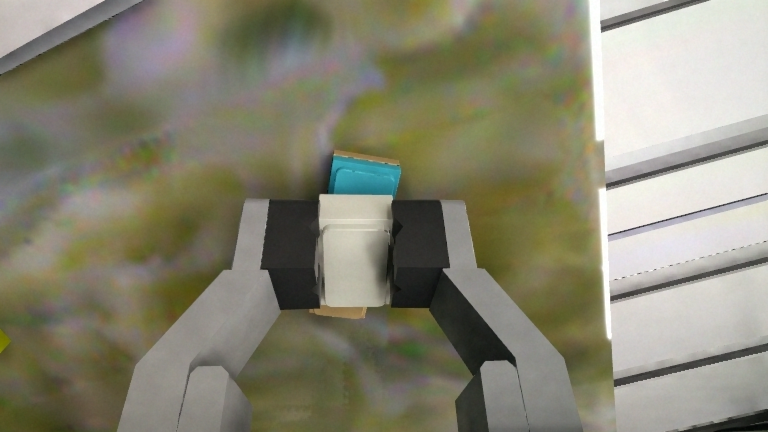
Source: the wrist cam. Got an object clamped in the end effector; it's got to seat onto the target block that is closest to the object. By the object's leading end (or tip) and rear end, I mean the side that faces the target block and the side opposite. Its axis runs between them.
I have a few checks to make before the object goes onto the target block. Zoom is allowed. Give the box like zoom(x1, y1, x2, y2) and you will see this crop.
zoom(280, 120, 490, 330)
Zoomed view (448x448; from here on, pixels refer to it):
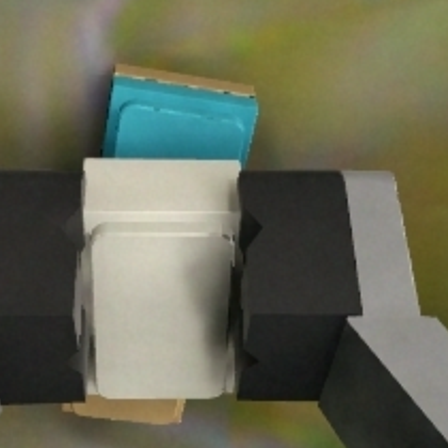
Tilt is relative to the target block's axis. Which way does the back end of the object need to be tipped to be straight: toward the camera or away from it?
The back end needs to be tipped toward the camera.
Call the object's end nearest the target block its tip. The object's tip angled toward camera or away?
toward
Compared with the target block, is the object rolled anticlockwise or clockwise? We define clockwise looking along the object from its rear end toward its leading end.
anticlockwise
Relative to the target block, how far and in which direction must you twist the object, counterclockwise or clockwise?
Twist it 9° clockwise.
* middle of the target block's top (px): (161, 233)
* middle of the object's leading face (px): (161, 251)
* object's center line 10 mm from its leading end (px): (161, 312)
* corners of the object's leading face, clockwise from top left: (84, 157), (239, 159), (228, 333), (91, 334)
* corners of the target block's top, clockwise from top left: (119, 102), (249, 123), (197, 347), (82, 333)
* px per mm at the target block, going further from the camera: 7.7
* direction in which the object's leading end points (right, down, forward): [-0.05, -0.56, 0.82]
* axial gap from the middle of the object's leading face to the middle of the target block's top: 3.8 mm
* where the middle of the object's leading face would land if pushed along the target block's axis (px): (161, 234)
